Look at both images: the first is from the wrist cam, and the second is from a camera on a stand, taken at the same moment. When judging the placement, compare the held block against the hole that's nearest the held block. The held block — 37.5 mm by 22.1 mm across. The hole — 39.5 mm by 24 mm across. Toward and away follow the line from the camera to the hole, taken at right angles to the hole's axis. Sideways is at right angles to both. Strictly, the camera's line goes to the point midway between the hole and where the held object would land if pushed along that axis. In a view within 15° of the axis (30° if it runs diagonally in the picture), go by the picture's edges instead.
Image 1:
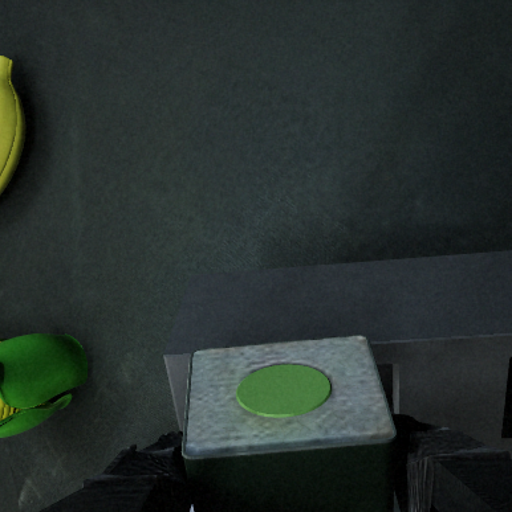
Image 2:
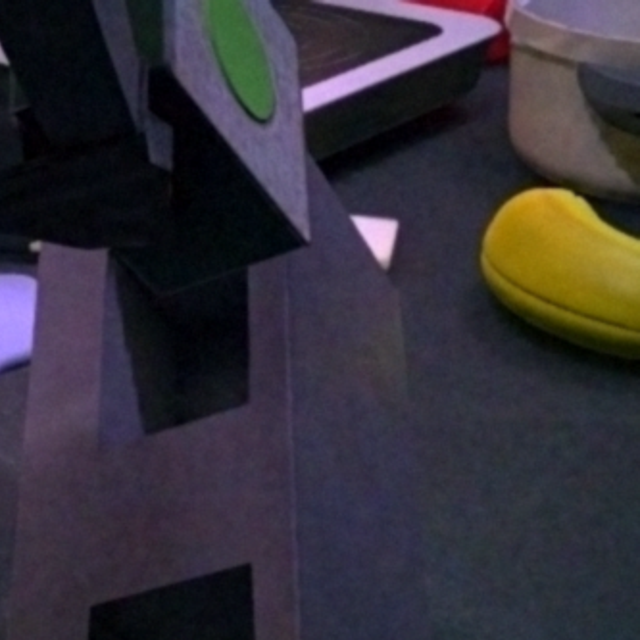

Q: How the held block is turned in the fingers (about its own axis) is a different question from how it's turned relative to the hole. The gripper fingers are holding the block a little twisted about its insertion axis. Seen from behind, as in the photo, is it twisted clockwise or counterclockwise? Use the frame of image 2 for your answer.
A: Counterclockwise
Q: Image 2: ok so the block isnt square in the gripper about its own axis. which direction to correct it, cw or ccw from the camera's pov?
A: cw
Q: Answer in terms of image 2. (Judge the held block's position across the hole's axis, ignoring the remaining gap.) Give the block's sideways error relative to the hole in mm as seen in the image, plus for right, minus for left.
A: +19.3 mm
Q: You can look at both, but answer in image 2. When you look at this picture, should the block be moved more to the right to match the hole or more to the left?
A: left
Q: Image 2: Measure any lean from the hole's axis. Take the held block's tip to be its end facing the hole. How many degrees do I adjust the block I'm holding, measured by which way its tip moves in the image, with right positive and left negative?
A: -3°
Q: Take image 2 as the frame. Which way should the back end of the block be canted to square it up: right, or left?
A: It should be canted right.
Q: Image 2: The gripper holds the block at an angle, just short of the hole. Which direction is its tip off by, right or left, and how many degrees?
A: Right, 3 degrees
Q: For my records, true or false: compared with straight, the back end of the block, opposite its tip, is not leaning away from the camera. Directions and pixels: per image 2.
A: True
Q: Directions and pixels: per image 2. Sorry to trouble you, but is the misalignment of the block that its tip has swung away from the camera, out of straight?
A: Yes
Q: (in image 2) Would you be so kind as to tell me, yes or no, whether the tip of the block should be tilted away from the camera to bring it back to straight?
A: No
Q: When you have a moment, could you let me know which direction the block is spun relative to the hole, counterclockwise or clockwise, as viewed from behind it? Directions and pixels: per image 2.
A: Clockwise
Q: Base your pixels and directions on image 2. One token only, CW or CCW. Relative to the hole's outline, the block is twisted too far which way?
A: CW
